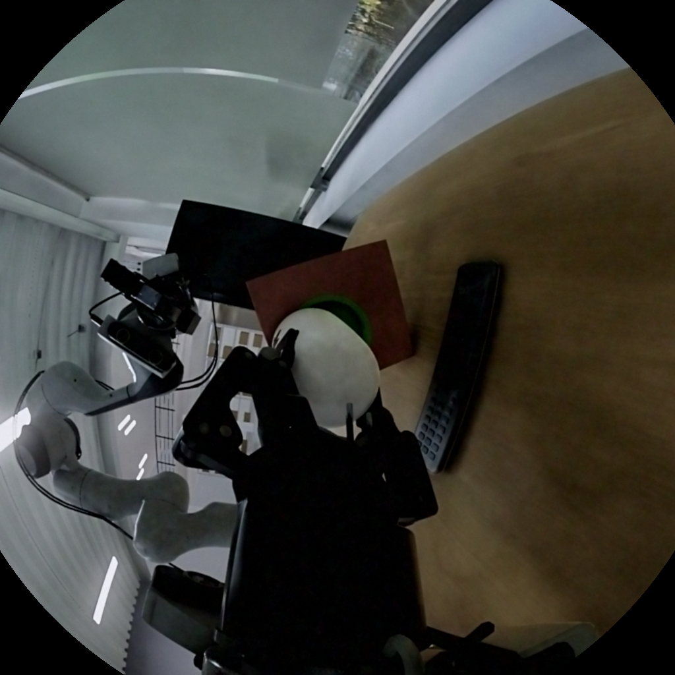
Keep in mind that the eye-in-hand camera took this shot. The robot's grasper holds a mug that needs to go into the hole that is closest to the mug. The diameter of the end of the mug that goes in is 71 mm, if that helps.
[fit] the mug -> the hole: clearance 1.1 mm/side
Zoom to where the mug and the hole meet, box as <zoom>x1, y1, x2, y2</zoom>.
<zoom>190, 230, 410, 450</zoom>
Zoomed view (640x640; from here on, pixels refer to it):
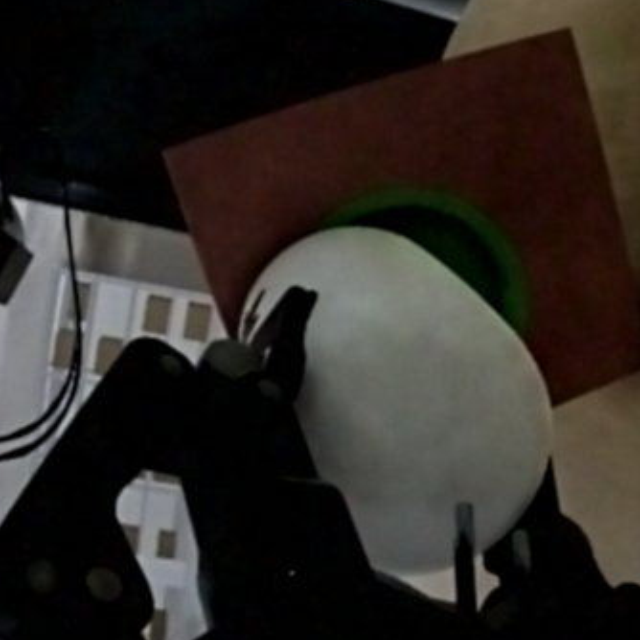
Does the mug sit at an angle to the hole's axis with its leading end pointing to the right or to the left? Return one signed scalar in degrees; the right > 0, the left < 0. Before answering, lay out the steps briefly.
Leading end at [352, 337]
50 mm back along its center line: [380, 392]
If it were straight, that would be at [386, 384]
The difference has a component of 6.8 px to the left
At about 3.83 px/mm, that's 6.8 / 3.83 = 1.8 mm
Its rear end leans asin(1.8 / 50) = 2° that way, so its leading end points to the right
Final answer: 2
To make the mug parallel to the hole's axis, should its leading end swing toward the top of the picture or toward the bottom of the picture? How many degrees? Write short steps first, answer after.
Leading end at [352, 337]
50 mm back along its center line: [380, 392]
If it were straight, that would be at [386, 384]
The difference has a component of 7.7 px toward the bottom of the picture
At about 3.71 px/mm, that's 7.7 / 3.71 = 2.1 mm
Its rear end leans asin(2.1 / 50) = 2° that way, so its leading end points toward the top of the picture
Final answer: 2° down
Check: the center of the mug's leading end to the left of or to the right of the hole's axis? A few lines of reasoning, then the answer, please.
Leading end at [352, 337], hole at [407, 318]
Gap along the axis ≈ 4.0 mm
Pushed straight in, it lands at [350, 334]
Its miss has a component of 57.0 px to the left
Scale that way ≈ 3.05 px/mm
Offset = 57.0 / 3.05 = 18.7 mm
Final answer: Left
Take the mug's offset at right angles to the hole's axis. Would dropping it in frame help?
No
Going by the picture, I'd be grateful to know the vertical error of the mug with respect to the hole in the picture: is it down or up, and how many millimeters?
Down, 4.1 mm
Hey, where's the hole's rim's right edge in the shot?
[512, 311]
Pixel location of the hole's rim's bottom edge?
[407, 424]
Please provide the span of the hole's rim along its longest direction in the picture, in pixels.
225
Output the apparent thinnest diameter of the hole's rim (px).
212
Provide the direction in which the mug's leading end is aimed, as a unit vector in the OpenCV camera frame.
[-0.23, -0.25, 0.94]
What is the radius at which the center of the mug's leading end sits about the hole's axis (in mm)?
19.1
